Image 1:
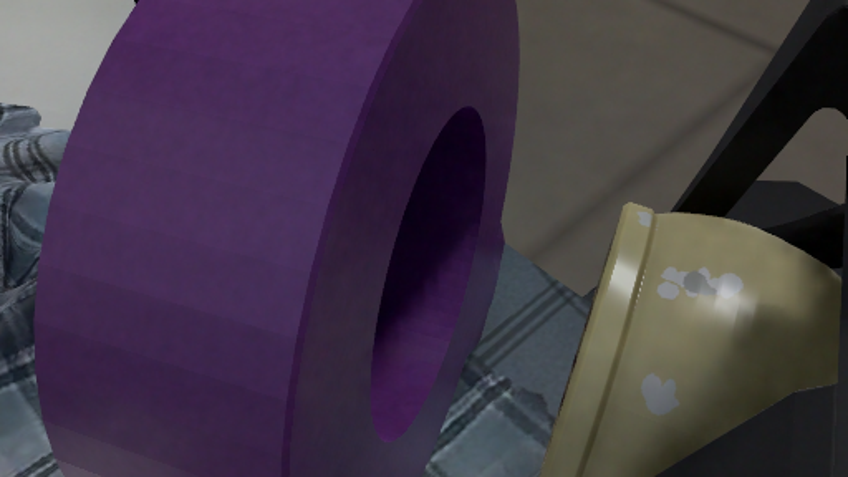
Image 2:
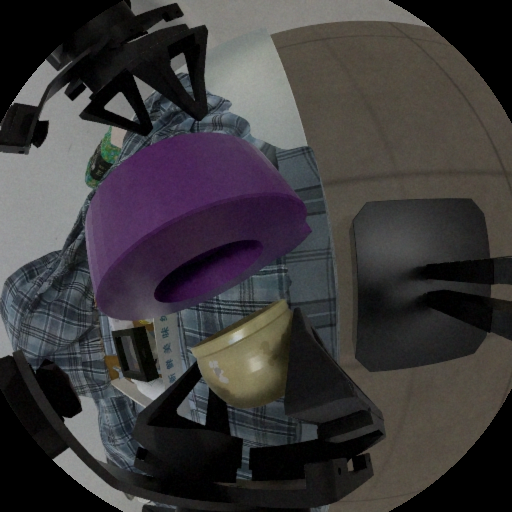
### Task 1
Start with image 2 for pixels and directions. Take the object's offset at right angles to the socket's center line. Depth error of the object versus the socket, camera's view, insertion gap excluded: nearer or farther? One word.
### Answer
farther

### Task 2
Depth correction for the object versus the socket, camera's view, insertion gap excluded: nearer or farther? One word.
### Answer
nearer

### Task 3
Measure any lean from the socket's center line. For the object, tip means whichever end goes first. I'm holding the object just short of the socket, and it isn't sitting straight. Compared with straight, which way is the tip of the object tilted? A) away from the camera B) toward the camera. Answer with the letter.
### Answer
B

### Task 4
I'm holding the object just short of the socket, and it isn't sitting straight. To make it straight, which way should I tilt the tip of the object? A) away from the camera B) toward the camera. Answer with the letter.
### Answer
A

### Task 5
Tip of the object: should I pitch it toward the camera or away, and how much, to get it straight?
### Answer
Away, 4°
